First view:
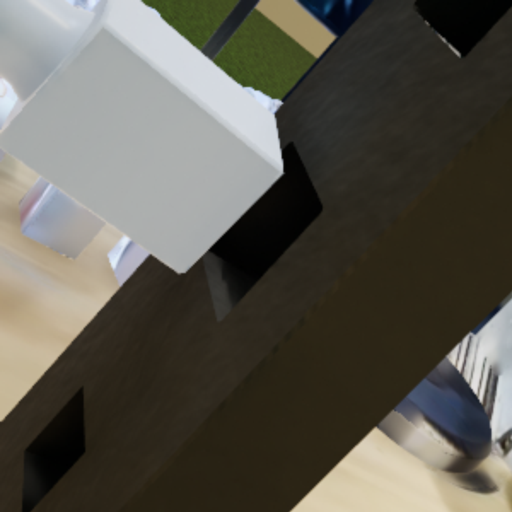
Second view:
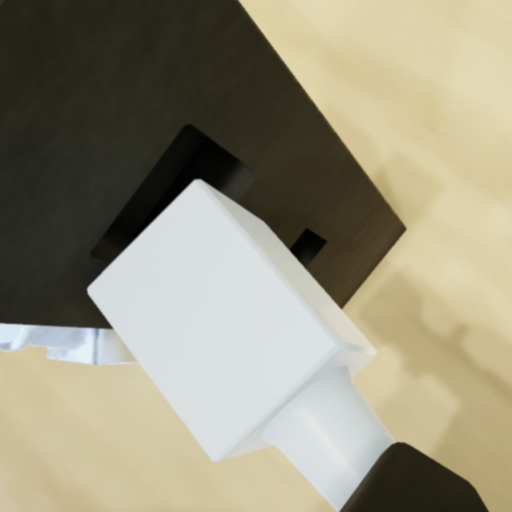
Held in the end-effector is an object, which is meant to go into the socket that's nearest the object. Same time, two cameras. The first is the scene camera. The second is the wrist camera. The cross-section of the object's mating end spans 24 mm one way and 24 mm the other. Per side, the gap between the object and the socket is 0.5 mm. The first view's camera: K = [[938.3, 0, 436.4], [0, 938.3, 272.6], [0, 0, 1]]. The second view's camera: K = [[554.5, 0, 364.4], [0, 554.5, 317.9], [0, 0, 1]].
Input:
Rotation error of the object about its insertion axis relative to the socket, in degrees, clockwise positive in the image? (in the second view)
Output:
+2
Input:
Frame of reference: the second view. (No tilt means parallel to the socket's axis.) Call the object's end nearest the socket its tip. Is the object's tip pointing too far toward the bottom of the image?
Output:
No
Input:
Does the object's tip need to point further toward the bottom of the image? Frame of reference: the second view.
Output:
Yes
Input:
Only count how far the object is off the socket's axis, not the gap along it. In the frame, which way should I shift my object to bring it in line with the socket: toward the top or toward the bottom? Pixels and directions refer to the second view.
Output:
top
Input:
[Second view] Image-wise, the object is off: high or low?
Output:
Low
